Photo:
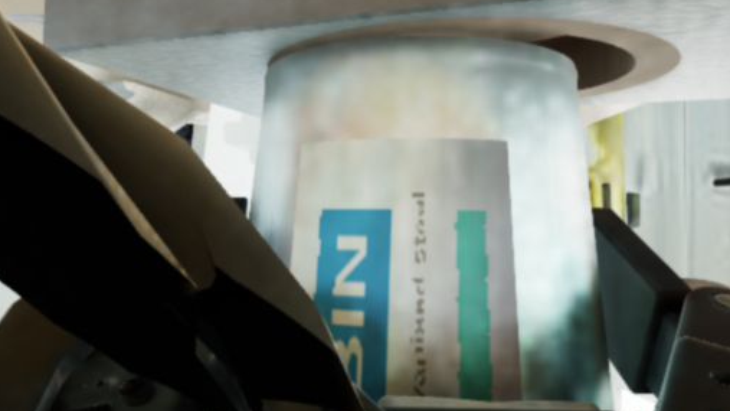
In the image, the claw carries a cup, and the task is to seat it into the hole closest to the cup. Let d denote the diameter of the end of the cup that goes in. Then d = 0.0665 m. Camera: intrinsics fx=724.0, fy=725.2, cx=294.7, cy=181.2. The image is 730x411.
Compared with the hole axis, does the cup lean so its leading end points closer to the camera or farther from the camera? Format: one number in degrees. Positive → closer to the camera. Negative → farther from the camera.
-1
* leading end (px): (415, 76)
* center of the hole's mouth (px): (461, 73)
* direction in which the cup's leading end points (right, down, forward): [0.02, -1.00, 0.08]

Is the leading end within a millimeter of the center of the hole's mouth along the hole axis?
yes
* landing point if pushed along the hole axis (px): (416, 73)
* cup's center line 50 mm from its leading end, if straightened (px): (412, 311)
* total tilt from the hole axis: 1°
